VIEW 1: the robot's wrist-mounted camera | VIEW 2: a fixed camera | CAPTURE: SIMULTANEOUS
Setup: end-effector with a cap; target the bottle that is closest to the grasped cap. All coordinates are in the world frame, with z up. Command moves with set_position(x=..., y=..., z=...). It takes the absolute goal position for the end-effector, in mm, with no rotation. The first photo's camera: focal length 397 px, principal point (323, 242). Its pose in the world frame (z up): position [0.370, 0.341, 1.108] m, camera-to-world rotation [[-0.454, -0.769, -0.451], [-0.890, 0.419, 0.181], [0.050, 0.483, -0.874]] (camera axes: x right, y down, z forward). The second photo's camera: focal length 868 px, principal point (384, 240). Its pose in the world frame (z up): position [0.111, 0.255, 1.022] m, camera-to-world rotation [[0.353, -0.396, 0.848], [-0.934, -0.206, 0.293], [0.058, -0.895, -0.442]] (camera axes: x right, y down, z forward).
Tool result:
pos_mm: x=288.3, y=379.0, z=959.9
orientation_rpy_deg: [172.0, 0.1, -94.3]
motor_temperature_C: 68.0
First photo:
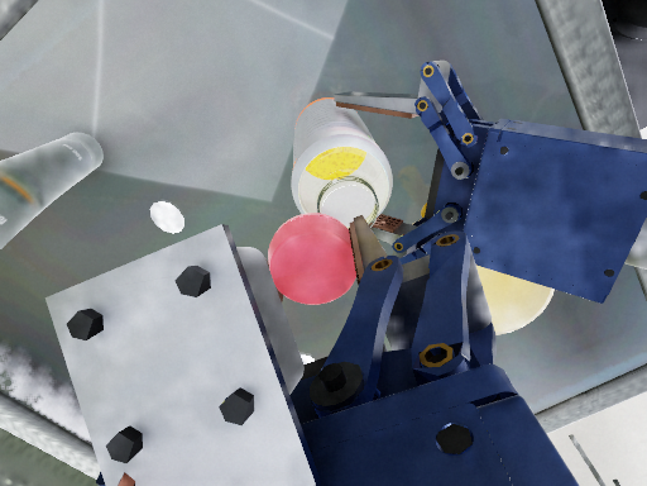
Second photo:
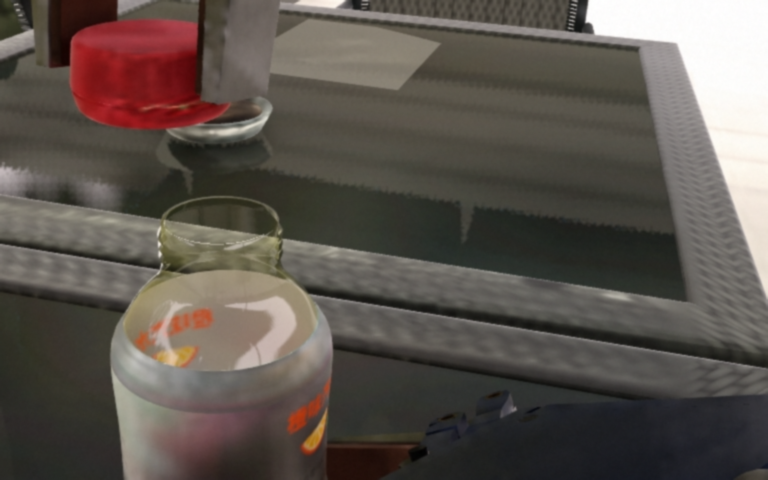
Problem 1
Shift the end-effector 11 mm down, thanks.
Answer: set_position(x=288.3, y=379.0, z=948.9)
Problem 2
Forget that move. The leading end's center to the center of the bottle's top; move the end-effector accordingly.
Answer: set_position(x=285.2, y=359.4, z=934.1)
